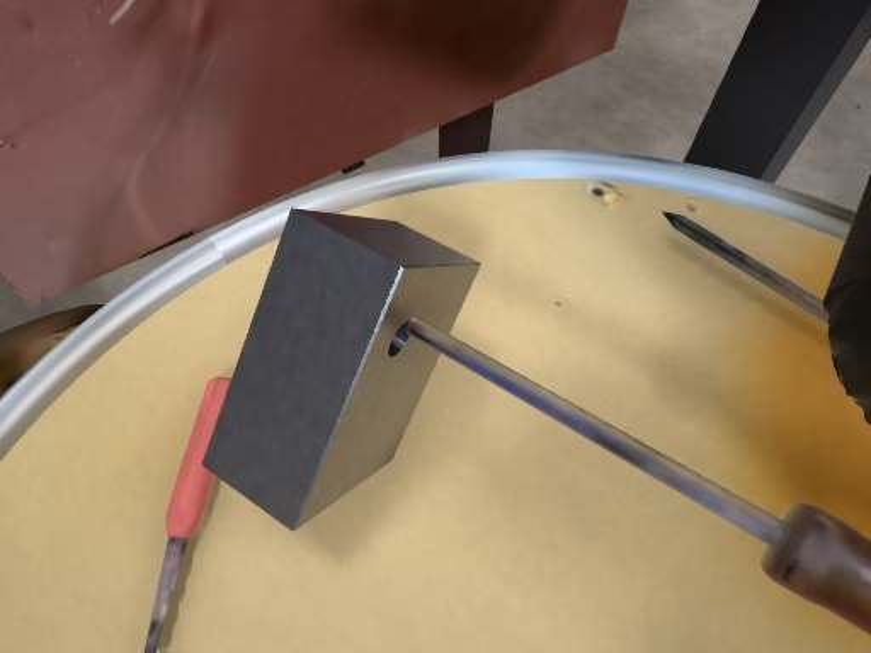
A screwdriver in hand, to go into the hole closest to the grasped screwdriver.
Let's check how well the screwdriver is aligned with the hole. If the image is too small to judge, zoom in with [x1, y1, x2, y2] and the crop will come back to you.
[350, 260, 530, 440]
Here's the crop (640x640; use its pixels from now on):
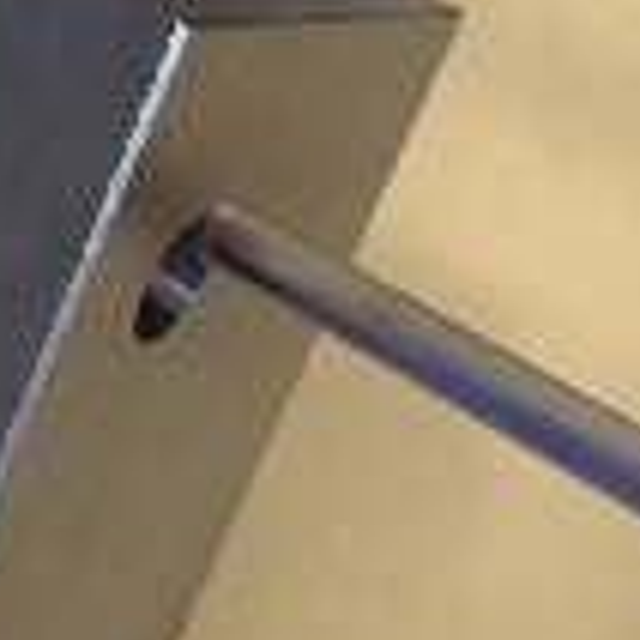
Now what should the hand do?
Shift the screwdriver 3.7 mm down in the image and 3.0 mm farther from the camera. Then push it straight in.
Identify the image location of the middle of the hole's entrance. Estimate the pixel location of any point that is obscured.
(177, 279)
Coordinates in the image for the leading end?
(218, 229)
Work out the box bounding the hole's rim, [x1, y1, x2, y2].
[134, 214, 218, 344]
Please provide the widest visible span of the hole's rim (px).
147 px
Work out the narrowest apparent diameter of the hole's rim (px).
48 px
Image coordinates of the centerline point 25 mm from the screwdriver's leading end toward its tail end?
(599, 448)
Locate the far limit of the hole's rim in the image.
(198, 290)
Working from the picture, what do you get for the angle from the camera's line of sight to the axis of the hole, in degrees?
71 deg
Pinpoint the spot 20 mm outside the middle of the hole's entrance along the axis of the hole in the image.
(470, 446)
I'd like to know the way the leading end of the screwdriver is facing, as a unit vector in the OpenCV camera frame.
[-0.83, -0.47, 0.29]
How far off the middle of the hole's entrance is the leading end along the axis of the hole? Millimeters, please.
1.7 mm
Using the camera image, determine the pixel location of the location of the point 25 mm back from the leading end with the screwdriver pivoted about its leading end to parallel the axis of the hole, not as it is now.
(602, 443)
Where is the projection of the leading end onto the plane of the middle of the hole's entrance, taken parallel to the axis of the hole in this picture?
(194, 215)
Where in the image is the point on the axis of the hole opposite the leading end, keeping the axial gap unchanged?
(201, 292)
